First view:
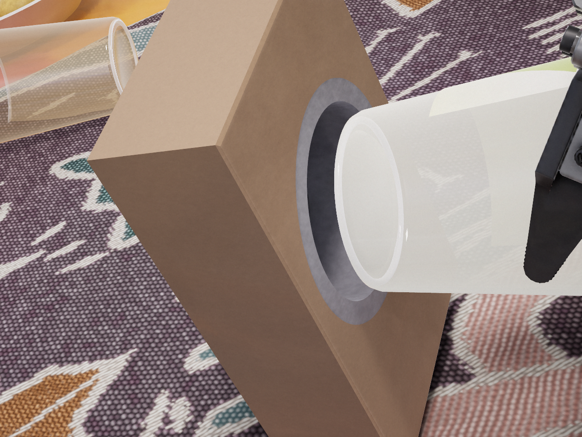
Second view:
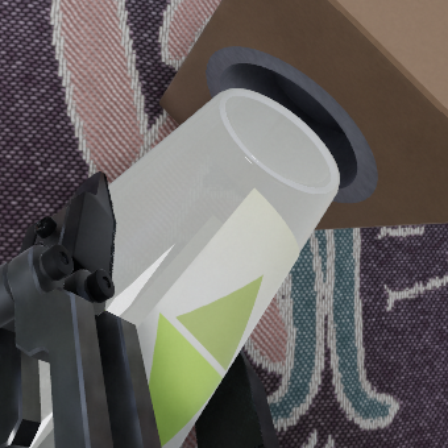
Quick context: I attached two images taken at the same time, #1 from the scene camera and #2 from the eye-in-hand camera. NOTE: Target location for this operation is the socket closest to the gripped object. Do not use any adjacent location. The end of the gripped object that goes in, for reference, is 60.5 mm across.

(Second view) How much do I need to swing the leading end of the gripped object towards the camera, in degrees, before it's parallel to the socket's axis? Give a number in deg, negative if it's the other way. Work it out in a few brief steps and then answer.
If it were straight, the gripped object would be seen about 65° from end-on
It's seen about 65° from end-on
Its tail end leans 65 - 65 = 0°
Answer: 0
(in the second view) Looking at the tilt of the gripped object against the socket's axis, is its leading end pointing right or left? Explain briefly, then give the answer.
Leading end at (274, 137)
50 mm back along its center line: (189, 240)
If it were straight, that would be at (183, 234)
The difference has a component of 7.9 px right
At about 2.98 px/mm, that's 7.9 / 2.98 = 2.7 mm
Its tail end leans asin(2.7 / 50) = 3° that way, so its leading end points left
Answer: left
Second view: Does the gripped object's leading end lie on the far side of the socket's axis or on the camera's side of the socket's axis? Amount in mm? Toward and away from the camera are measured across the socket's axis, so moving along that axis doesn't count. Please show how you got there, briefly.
The second view: leading end at (274, 137), socket at (282, 128)
The first view: leading end at (364, 204), socket at (351, 200)
Let g be the gap along the axis, d the offset away from the second view's camera, and s the offset to the right in the second view
s ≈ 0.4 mm
In the second view it looks 4.3 mm out along the axis: 0.89 g + 0.45 d = 4.3
In the first view it looks 1.5 mm across the axis (down is positive): 0.62 d - 0.79 s = 1.5
Solving: g = 3.4 mm, d = 2.9 mm
Answer: far side, 2.9 mm
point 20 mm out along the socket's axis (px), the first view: (412, 195)
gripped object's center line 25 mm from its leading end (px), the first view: (442, 194)
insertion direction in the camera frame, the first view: [-0.89, 0.08, 0.45]
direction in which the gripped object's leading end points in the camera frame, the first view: [-0.90, 0.12, 0.41]
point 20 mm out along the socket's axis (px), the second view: (247, 165)
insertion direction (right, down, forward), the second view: [0.70, -0.65, 0.31]
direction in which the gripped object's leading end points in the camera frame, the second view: [0.66, -0.69, 0.31]
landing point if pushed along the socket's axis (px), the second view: (280, 132)
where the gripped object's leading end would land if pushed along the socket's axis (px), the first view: (354, 205)
